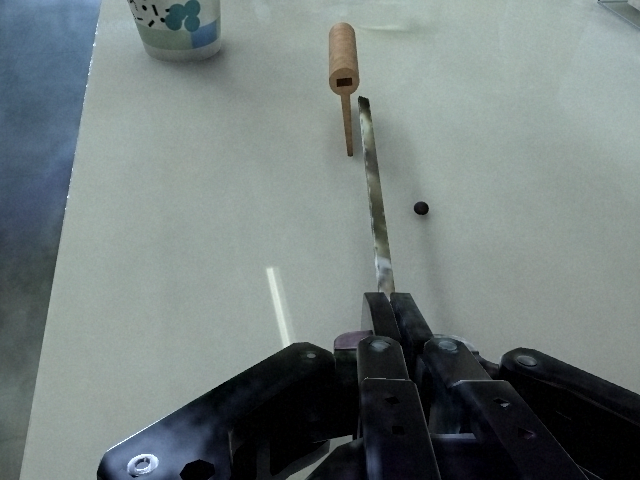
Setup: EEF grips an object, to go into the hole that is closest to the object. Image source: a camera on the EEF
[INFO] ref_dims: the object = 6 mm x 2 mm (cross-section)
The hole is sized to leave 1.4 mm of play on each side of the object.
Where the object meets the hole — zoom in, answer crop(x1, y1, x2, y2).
crop(310, 40, 410, 140)
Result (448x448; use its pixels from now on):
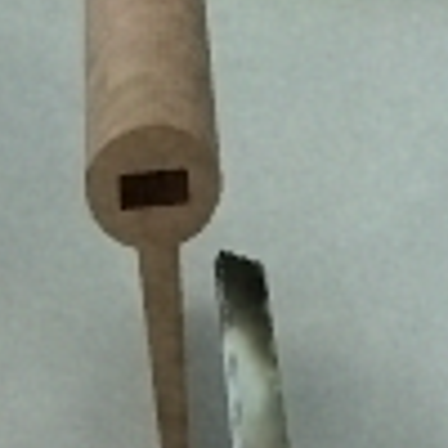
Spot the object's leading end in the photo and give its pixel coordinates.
[239, 263]
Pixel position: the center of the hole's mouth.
[153, 189]
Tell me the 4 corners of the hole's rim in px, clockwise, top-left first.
[116, 175], [187, 167], [190, 203], [119, 210]
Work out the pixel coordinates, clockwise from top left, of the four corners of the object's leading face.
[219, 249], [265, 264], [258, 278], [213, 263]
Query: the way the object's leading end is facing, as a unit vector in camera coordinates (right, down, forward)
[0.00, -0.72, 0.69]
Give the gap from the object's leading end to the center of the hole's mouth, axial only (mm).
7.3 mm
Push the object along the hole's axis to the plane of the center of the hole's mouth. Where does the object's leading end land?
[236, 233]
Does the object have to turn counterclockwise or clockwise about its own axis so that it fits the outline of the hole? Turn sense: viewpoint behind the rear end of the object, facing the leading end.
counterclockwise
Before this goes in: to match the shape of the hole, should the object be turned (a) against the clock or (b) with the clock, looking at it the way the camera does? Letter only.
a
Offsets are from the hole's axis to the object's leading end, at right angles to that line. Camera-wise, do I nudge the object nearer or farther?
nearer
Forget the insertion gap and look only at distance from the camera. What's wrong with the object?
Too far from the camera.
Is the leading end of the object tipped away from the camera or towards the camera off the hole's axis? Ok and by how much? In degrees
0 degrees
